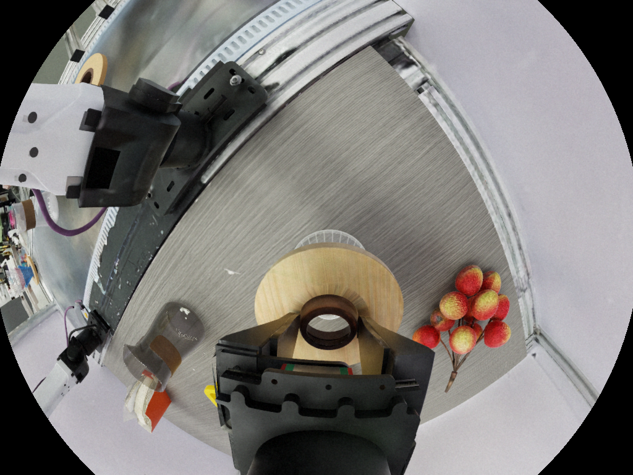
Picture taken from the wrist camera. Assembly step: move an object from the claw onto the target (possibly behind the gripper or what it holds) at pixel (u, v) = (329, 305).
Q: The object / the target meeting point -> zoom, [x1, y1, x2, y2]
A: [170, 190, 410, 430]
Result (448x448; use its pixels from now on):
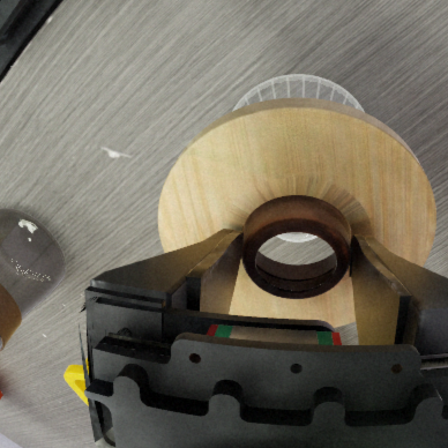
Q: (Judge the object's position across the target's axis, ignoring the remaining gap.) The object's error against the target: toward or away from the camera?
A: Toward
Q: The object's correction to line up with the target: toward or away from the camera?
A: Away
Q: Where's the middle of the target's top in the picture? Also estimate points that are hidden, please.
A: [297, 216]
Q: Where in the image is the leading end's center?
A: [297, 225]
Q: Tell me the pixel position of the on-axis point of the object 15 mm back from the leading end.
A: [296, 245]
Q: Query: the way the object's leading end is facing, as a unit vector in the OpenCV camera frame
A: [0.06, -0.29, 0.96]
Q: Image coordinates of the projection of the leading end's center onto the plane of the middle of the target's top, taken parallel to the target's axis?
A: [297, 209]
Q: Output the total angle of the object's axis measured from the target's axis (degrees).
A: 1
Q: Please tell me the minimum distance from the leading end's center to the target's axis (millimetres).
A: 4.0
